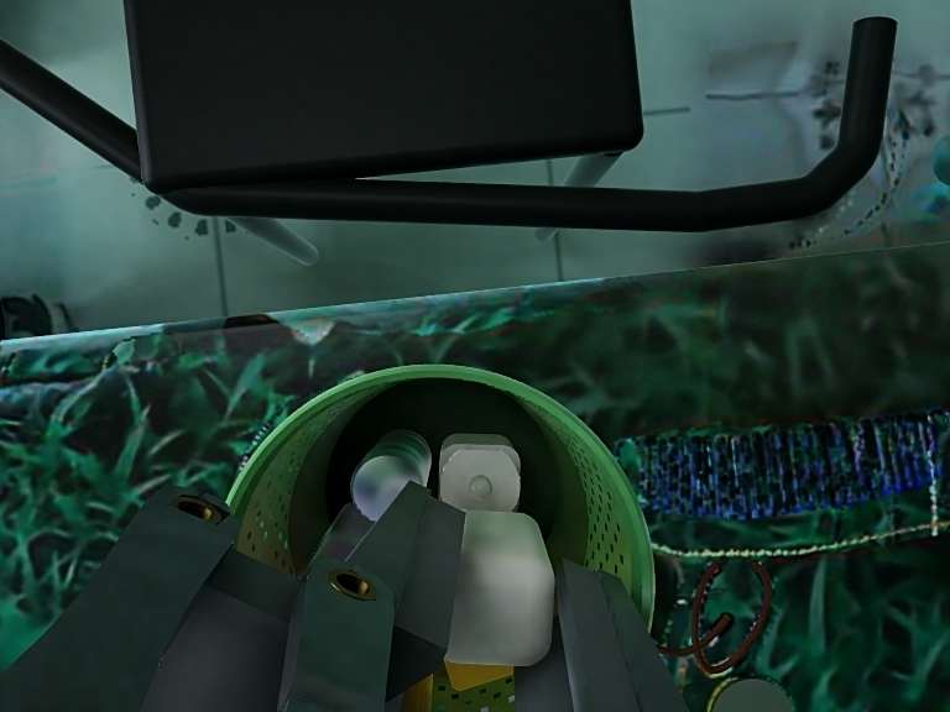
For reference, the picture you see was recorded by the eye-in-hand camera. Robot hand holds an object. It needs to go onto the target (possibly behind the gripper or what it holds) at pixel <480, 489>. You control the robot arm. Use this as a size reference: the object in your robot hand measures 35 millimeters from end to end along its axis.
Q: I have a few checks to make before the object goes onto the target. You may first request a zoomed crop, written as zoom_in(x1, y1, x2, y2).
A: zoom_in(360, 450, 580, 670)
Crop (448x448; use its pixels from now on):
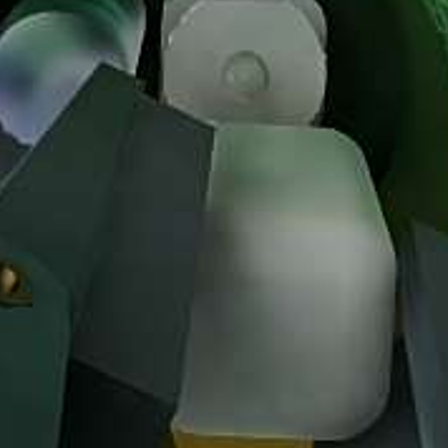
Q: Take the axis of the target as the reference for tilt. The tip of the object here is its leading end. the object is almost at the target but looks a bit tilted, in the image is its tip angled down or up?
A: its tip is angled up.
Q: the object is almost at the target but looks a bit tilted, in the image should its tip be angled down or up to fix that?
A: its tip should be angled down.
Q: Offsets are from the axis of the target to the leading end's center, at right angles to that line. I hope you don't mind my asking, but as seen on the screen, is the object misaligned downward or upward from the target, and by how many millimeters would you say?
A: Downward, 9.4 mm
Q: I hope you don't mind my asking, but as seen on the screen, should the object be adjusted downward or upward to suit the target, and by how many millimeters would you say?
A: Upward, 9.4 mm
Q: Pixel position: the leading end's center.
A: (262, 218)
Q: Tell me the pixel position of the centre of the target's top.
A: (245, 80)
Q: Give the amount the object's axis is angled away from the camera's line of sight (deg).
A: 16 degrees
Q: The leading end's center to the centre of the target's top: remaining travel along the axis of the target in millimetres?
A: Unclear when looking along the axis: roughly 17 to 39 mm. A side view would settle it.
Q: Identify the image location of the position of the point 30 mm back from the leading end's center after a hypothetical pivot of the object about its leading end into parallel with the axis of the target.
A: (275, 302)
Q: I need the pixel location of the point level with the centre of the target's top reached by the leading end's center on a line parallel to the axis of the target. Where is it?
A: (252, 157)
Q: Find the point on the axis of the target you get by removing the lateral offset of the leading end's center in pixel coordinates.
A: (254, 128)
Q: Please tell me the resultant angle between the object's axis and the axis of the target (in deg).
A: 2 degrees
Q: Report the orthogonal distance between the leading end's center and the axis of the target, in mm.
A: 9.4 mm
